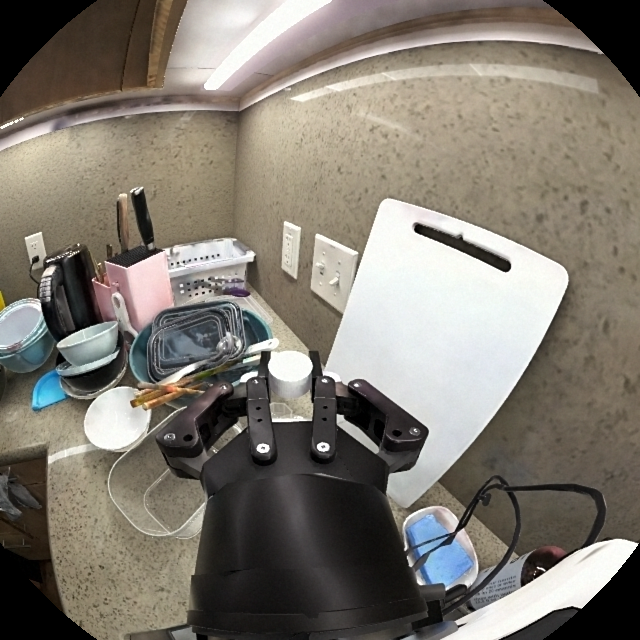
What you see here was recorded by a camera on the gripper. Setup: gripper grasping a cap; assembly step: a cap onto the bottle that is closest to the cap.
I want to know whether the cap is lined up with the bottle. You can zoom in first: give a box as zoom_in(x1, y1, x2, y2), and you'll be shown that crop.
zoom_in(260, 350, 360, 450)
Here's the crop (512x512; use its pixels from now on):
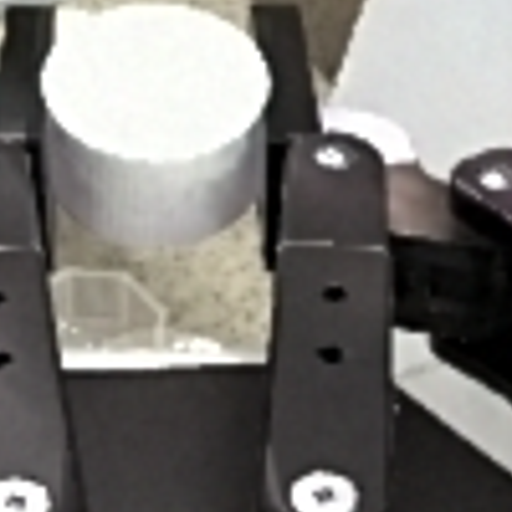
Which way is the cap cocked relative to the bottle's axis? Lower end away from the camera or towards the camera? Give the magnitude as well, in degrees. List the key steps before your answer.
If it were straight, the cap would be seen about 44° from end-on
It's seen about 43° from end-on
Its back end leans 44 - 43 = 1° towards the camera, so its lower end points away from the camera
=> 1° away
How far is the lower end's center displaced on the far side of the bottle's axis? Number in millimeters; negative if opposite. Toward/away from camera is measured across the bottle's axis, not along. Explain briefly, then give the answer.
Lower end at [155, 164], bottle at [89, 326]
Gap along the axis ≈ 34.6 mm
Pushed straight on, it lands at [149, 316]
Its miss has a component of 11.7 px away from the camera
Scale that way ≈ 5.02 px/mm
Offset = 11.7 / 5.02 = 2.3 mm
=> 2.3
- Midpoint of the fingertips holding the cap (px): [153, 64]
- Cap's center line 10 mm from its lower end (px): [155, 113]
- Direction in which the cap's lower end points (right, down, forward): [-0.07, 0.83, 0.56]
